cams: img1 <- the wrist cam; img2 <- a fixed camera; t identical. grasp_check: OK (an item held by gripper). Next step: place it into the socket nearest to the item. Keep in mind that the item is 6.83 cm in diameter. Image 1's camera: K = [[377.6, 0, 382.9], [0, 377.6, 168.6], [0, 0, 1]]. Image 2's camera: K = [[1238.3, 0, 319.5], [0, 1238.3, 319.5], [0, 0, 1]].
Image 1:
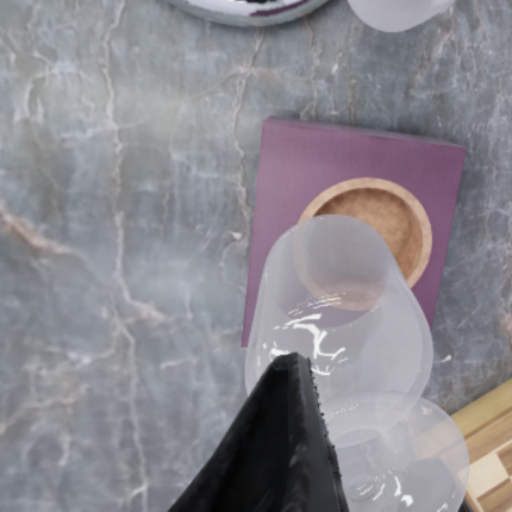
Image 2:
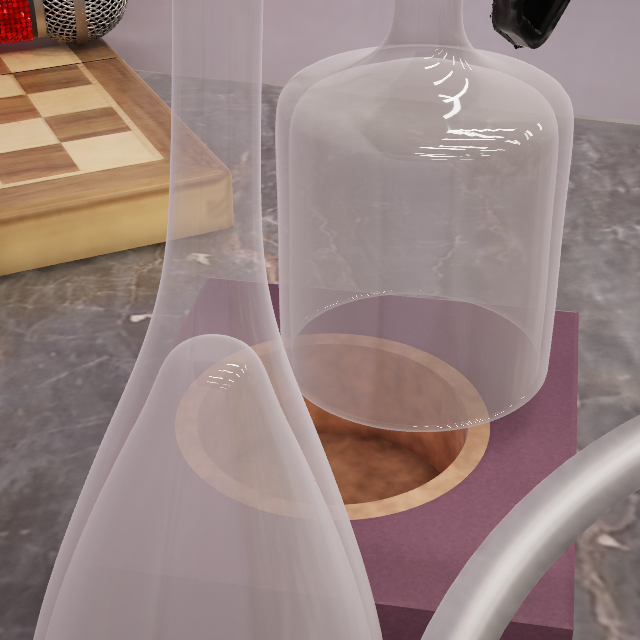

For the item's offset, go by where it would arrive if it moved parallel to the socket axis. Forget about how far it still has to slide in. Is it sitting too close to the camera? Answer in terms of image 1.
No

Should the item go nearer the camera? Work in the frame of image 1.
Yes

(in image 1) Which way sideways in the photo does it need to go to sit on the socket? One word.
right

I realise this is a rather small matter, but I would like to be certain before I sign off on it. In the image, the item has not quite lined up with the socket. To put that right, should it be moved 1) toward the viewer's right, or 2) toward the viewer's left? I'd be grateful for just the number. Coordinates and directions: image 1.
1

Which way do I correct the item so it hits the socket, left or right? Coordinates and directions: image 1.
right
